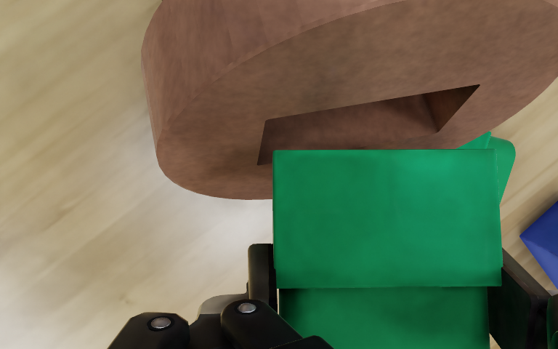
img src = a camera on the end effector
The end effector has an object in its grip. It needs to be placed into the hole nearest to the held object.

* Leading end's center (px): [374, 157]
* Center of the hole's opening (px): [362, 127]
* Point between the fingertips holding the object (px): [371, 268]
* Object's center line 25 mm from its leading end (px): [377, 239]
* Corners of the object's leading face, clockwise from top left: [272, 149], [497, 148], [458, 163], [272, 165]
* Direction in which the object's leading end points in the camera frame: [-0.01, -0.99, 0.12]
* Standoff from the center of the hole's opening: 10.8 mm
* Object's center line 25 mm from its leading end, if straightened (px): [399, 235]
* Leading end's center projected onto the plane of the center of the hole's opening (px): [364, 126]
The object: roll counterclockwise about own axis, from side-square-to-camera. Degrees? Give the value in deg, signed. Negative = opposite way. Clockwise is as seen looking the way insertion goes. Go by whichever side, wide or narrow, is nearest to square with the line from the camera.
-11.4
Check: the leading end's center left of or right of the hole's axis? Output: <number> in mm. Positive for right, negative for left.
0.7
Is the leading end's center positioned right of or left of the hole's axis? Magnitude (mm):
0.7 mm right
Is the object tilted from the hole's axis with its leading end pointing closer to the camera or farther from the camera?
Closer
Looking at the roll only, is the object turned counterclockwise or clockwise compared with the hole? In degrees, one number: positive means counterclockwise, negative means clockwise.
6.9
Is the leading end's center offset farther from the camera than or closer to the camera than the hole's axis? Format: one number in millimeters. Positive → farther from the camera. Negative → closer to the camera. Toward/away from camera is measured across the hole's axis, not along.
0.0
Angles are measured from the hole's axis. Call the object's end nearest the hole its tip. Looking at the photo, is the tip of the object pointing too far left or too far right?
It's pointing too far right.
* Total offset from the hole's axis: 0.7 mm
